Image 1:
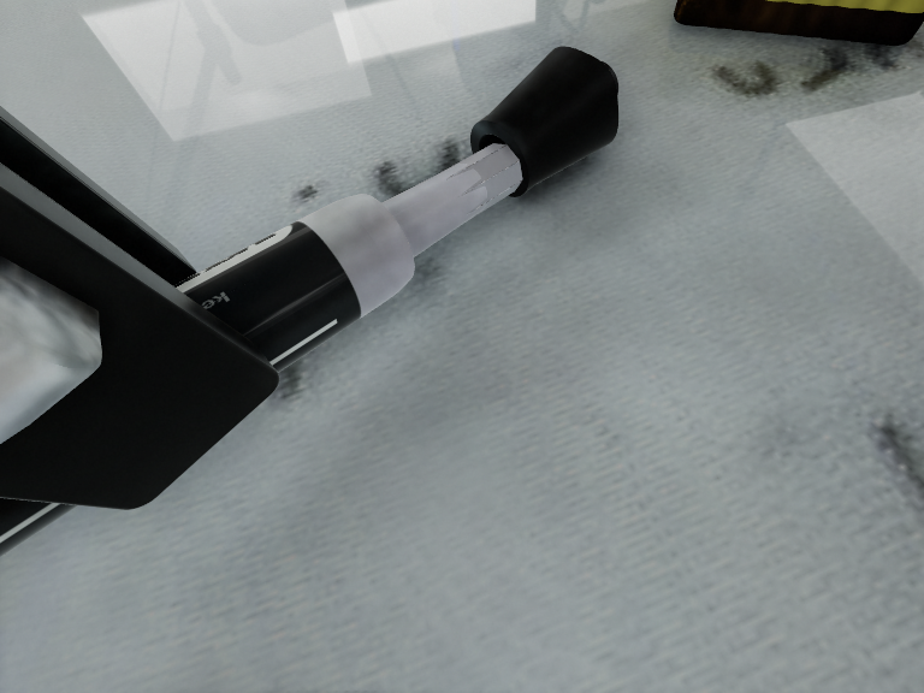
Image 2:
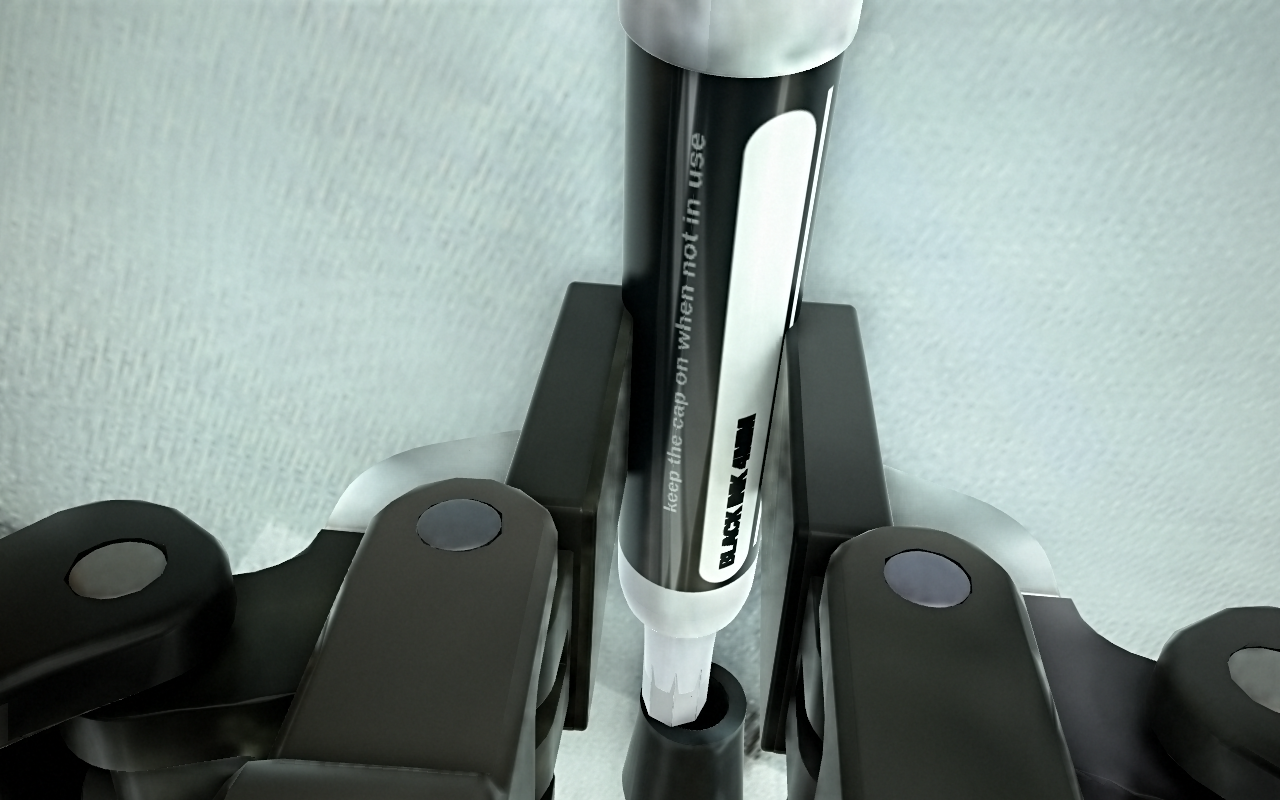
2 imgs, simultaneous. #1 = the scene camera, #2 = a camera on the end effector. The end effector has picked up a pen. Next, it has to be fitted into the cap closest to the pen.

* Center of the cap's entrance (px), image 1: (498, 160)
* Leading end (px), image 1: (504, 167)
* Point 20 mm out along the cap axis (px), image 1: (417, 221)
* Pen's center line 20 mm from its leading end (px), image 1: (420, 217)
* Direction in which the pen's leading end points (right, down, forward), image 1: [0.72, -0.56, 0.40]
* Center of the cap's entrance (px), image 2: (693, 699)
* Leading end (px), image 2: (674, 697)
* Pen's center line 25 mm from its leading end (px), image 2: (683, 597)
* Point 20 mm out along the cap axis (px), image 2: (705, 603)
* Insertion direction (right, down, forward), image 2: [-0.05, 0.80, 0.60]
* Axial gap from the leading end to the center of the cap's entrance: 1 mm
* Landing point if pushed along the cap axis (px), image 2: (673, 703)
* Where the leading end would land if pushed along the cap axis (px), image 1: (509, 163)
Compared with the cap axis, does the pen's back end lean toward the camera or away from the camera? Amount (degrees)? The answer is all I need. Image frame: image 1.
Toward, 7°
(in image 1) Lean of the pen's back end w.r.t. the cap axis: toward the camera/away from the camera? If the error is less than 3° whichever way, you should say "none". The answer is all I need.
Toward
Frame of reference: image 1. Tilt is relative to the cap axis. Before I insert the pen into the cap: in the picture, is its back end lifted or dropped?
Lifted
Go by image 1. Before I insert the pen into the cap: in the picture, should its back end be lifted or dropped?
Dropped
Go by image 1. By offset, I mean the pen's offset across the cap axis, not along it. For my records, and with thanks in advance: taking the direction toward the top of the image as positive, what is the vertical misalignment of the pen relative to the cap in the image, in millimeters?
-2 mm
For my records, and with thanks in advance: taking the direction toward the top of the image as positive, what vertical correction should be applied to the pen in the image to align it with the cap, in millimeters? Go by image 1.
+2 mm
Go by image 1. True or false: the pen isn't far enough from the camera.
True
